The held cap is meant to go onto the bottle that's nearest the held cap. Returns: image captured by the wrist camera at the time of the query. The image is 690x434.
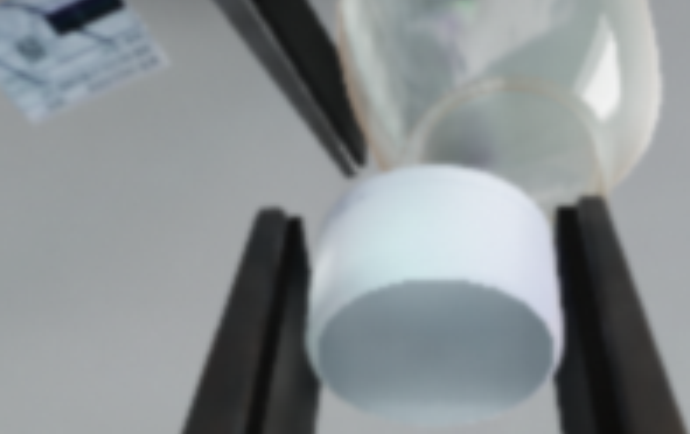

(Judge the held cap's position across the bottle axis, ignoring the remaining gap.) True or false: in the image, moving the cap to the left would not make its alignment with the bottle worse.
False

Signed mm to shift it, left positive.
-13 mm

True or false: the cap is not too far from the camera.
True

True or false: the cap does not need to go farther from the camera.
False

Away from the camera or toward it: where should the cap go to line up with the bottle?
Away from it

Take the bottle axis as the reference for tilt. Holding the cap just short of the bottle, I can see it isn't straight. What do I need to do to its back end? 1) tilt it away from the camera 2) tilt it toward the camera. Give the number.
2

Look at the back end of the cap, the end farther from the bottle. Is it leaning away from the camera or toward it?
Away

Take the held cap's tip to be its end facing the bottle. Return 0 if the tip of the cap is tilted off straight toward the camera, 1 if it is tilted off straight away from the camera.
0
